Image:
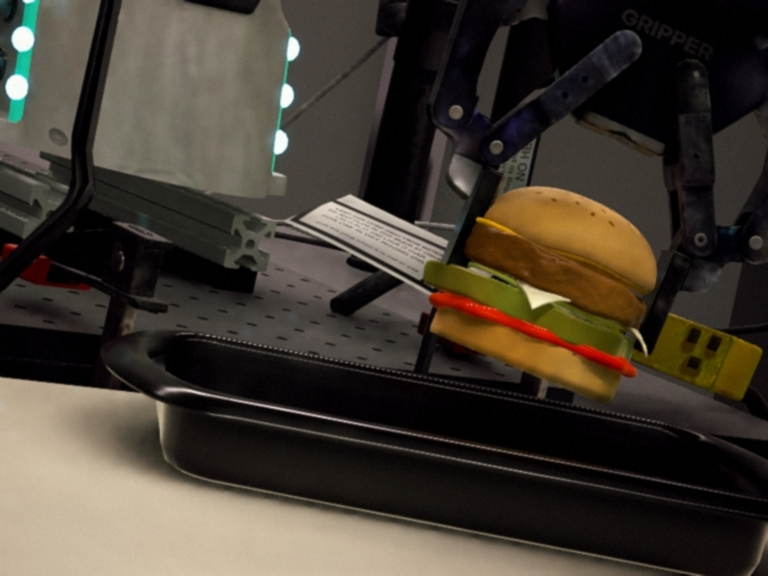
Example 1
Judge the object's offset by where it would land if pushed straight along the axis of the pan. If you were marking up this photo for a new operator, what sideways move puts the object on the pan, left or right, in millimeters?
Left, 15 mm
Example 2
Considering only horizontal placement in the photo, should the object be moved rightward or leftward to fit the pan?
It should be moved leftward.
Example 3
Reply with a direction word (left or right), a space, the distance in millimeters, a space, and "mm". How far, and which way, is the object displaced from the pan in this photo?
right 15 mm
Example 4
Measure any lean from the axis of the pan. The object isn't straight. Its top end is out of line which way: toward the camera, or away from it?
away
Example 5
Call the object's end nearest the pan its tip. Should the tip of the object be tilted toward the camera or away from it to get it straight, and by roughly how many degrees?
Away from the camera, 7°
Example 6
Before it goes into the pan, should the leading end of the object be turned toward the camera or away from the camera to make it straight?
away
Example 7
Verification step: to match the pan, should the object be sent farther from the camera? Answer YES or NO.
YES
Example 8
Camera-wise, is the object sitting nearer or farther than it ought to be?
nearer
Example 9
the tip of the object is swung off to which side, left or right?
left
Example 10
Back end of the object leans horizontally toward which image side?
Right
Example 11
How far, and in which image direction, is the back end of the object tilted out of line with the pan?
10° to the right
